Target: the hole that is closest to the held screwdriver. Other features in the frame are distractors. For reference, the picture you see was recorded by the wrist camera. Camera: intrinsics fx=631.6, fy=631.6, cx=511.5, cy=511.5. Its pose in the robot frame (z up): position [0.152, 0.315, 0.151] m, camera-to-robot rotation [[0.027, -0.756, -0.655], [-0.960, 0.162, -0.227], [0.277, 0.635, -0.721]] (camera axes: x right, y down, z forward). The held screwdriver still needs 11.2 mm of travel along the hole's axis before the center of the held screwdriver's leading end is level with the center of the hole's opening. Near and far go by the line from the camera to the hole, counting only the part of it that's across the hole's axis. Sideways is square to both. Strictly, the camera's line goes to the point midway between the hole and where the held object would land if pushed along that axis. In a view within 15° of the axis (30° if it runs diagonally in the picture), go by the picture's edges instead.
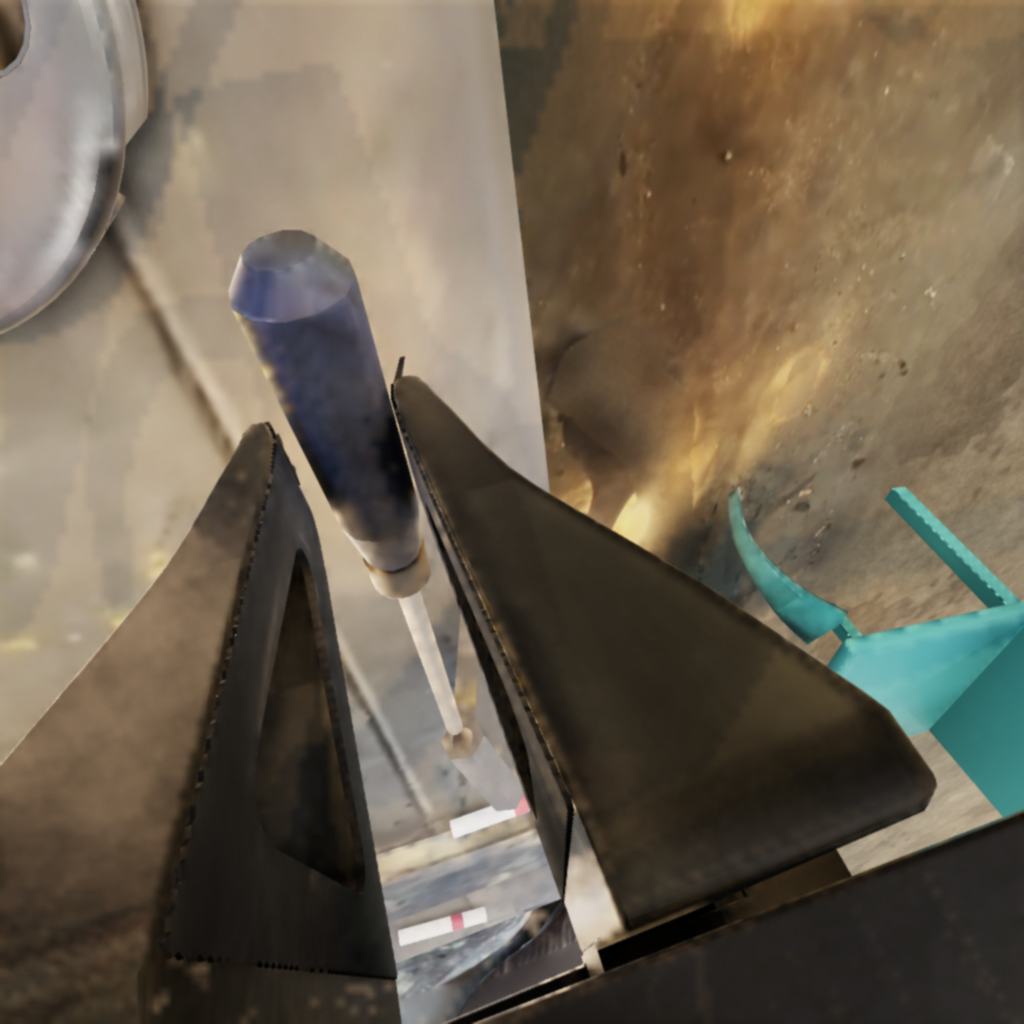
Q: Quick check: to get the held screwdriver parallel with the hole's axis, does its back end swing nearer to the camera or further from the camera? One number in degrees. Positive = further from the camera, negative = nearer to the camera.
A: 12
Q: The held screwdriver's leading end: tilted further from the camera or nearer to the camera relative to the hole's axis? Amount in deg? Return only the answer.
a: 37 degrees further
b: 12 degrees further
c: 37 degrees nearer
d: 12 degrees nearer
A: b
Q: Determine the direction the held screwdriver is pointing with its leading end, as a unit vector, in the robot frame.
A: [-0.98, -0.13, -0.15]
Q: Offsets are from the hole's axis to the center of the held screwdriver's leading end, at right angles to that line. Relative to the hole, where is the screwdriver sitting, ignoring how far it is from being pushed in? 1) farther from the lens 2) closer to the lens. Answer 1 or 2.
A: 2
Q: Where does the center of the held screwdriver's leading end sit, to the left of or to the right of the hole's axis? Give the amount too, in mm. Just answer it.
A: Right, 0.3 mm
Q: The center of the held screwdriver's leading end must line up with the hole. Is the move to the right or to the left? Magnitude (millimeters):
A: Left, 0.3 mm
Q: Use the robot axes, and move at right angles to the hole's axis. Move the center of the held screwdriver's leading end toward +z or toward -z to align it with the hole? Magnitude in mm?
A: -z, 2.3 mm
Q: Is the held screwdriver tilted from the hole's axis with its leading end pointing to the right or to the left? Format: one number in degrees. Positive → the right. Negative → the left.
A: -7
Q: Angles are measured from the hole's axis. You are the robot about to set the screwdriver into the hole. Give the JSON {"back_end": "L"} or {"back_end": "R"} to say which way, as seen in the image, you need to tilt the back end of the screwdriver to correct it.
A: {"back_end": "L"}
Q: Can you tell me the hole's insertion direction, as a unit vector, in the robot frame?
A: [-0.95, -0.32, 0.00]
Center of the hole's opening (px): (462, 738)
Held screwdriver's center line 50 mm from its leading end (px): (424, 643)
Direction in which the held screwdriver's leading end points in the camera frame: [0.06, 0.62, 0.78]
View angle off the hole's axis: 32 degrees
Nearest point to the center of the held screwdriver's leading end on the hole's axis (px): (448, 722)
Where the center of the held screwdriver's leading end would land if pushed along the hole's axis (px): (468, 744)
